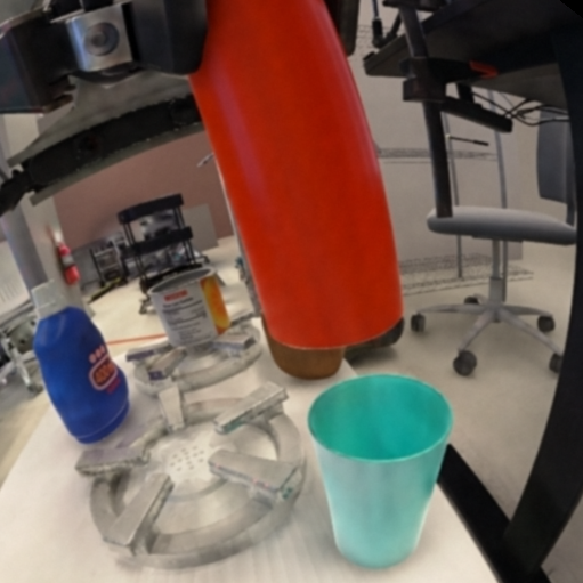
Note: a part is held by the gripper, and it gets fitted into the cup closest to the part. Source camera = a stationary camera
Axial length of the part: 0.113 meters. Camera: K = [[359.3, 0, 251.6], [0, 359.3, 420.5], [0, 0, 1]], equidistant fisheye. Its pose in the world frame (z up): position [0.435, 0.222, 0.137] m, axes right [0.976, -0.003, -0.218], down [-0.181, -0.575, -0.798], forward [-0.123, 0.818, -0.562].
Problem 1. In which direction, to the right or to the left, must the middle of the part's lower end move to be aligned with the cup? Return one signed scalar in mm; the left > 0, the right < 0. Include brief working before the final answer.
Leading end at (335, 317), cup at (380, 410)
Gap along the axis ≈ 35.9 mm
Pushed straight in, it lands at (347, 427)
Its miss has a component of 33.5 px to the left
Scale that way ≈ 3.1 px/mm
Offset = 33.5 / 3.1 = 10.8 mm
So: -10.8
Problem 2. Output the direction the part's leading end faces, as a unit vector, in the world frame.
[0.07, 0.04, -1.00]
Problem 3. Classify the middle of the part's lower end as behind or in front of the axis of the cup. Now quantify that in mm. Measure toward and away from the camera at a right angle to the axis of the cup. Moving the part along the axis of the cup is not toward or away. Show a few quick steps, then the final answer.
Leading end at (335, 317), cup at (380, 410)
Gap along the axis ≈ 35.9 mm
Pushed straight in, it lands at (347, 427)
Its miss has a component of 14.7 px toward the viewer
Scale that way ≈ 1.88 px/mm
Offset = 14.7 / 1.88 = 7.8 mm
So: in front, 7.8 mm
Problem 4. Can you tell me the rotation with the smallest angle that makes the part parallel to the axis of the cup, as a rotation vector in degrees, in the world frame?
[-2, 4, 0]
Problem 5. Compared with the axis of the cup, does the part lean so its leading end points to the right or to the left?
right
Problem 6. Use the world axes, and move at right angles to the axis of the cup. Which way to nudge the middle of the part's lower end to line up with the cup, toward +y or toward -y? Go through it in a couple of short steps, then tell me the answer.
Move to the right ≈ 10.8 mm, along [0.97, -0.23, 0.00]
Move away from the viewer ≈ 7.8 mm, along [0.23, 0.97, 0.00]
y: 10.8 × -0.23 + 7.8 × 0.97 = 5.1 mm
So: +y
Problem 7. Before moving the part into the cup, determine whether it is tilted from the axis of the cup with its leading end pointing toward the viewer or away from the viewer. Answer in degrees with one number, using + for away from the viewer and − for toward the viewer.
3
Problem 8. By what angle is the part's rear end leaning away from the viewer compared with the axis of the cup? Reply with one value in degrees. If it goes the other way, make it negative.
-3
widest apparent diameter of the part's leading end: 136 px
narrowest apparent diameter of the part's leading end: 55 px
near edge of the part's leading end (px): (335, 350)
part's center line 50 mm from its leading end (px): (286, 124)
